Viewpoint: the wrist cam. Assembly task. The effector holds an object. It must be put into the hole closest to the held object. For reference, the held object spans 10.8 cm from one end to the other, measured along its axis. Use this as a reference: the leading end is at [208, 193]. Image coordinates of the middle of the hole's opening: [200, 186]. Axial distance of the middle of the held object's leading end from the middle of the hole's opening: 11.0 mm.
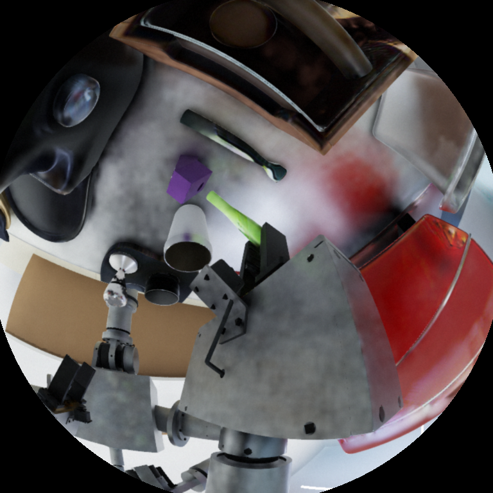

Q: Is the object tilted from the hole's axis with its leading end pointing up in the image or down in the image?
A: Up
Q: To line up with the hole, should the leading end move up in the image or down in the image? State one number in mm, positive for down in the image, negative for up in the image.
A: -0.6
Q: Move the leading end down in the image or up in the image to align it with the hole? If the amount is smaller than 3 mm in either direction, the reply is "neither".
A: neither
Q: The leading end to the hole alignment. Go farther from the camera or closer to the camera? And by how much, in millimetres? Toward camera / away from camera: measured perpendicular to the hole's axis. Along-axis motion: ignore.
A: Can't tell exactly from this view: somewhere between 16.0 mm closer and 2.0 mm farther. I'd look again from closer, or from another side.
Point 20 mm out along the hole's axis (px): [214, 198]
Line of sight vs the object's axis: 79 degrees
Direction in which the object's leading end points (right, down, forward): [-0.76, -0.64, -0.16]
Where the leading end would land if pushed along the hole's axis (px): [200, 187]
